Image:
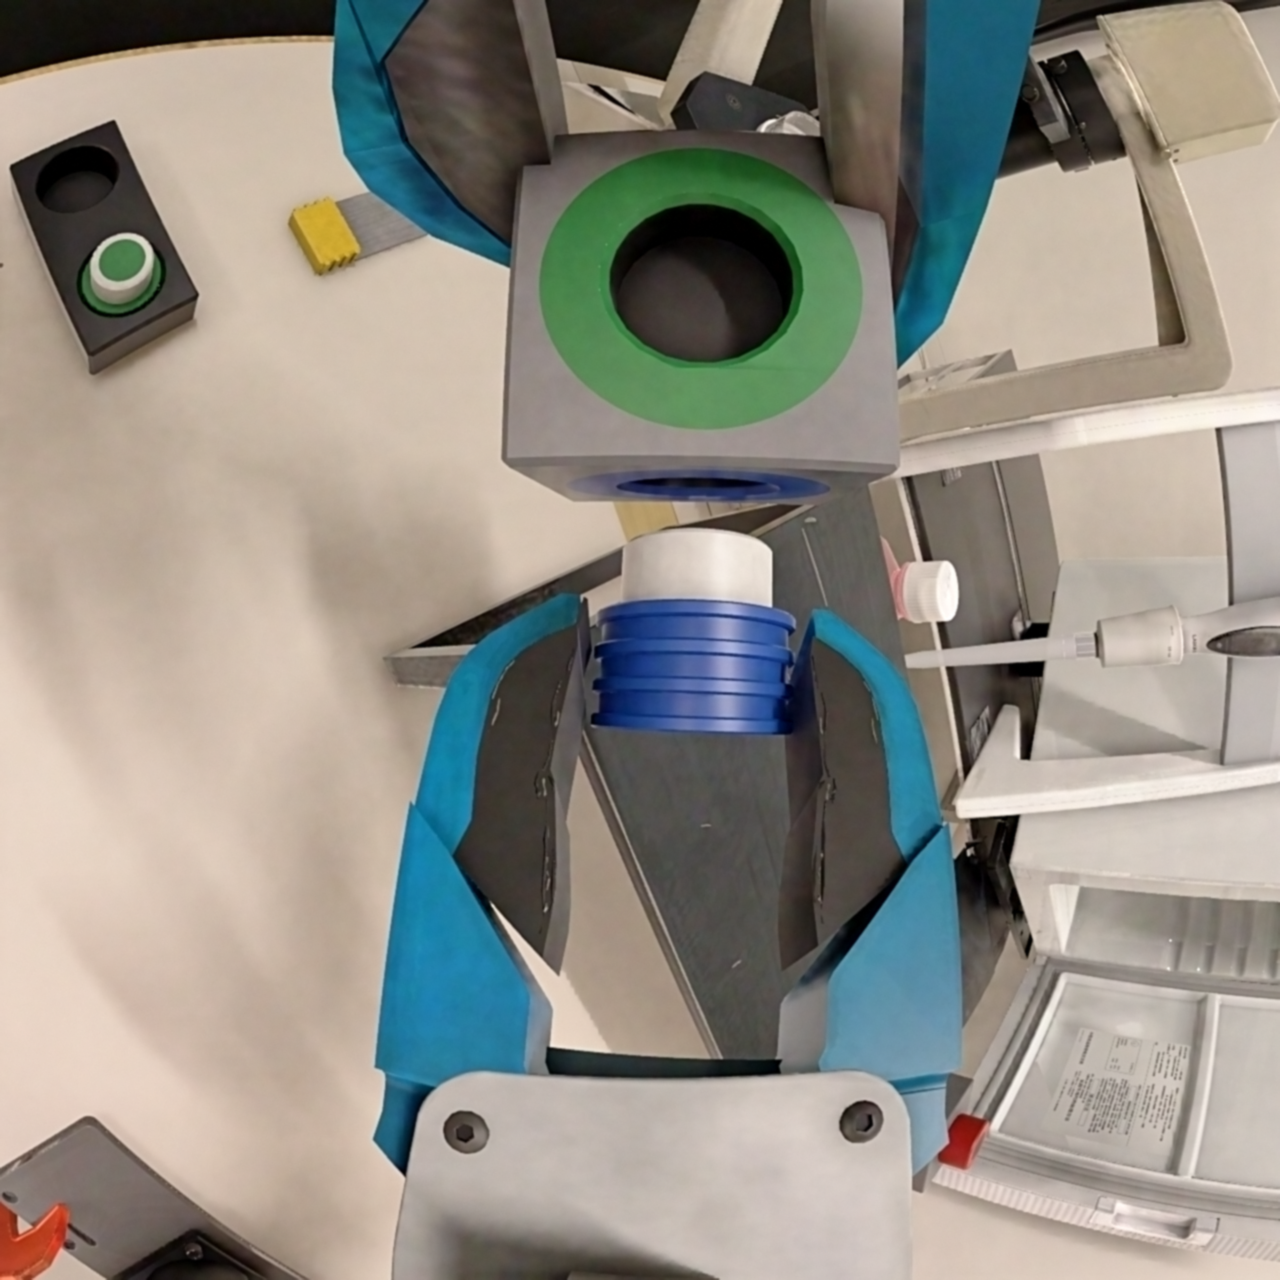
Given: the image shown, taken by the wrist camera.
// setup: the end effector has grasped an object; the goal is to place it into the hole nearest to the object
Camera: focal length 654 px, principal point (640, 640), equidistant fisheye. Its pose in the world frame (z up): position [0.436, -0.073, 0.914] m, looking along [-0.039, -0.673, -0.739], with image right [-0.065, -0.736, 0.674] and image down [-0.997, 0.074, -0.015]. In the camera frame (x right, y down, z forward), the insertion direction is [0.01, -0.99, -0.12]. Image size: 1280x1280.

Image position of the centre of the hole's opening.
(698, 487)
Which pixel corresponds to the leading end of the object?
(697, 548)
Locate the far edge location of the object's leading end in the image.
(697, 566)
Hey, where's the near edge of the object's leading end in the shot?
(698, 526)
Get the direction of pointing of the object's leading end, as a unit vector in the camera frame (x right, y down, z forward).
[0.04, -0.99, 0.12]
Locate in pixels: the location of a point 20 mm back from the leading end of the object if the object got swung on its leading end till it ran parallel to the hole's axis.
(696, 640)
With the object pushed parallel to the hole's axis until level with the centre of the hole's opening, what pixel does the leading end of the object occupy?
(698, 486)
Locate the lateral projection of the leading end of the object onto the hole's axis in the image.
(697, 548)
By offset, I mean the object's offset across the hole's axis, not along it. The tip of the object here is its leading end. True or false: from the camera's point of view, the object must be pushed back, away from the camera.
True
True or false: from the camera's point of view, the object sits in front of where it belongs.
True
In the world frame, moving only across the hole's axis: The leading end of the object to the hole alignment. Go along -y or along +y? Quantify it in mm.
2.2 mm -y
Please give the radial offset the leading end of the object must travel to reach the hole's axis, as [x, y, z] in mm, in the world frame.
[0.2, -2.2, -2.0]
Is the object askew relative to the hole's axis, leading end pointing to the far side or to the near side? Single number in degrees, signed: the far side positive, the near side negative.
14
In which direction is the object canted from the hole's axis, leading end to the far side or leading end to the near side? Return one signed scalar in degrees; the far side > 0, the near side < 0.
14
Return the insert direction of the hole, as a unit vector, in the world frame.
[0.99, 0.00, 0.11]
